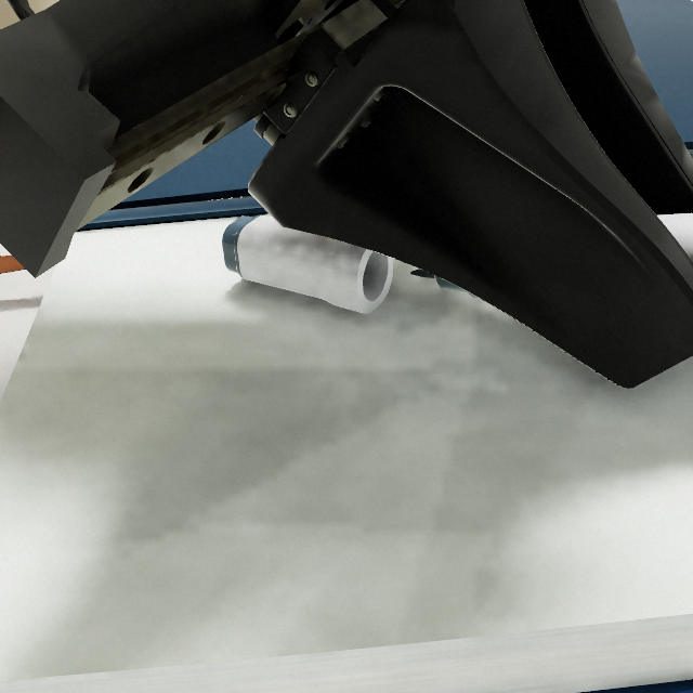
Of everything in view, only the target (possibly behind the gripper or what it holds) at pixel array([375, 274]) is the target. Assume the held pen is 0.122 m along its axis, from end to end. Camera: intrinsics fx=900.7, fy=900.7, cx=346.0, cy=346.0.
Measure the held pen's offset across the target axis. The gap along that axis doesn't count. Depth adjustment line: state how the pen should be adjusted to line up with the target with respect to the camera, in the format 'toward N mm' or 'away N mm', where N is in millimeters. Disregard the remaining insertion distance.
away 2.0 mm

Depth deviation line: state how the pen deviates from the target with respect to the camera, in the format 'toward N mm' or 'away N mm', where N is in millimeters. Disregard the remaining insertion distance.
toward 2.0 mm

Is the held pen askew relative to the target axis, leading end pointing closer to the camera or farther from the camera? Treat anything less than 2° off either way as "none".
Farther

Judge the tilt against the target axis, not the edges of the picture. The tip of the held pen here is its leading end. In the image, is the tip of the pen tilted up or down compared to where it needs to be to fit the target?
down

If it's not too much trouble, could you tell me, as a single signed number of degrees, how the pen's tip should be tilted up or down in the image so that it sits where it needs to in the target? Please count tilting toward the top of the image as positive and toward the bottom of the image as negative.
+12.3°

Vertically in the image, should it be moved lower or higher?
Lower

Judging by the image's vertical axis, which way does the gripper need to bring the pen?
Down

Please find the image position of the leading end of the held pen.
[411, 272]

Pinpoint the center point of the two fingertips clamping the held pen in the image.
[688, 319]

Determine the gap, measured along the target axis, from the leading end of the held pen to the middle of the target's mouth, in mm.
8.8 mm

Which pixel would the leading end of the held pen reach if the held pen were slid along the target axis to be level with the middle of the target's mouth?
[373, 264]
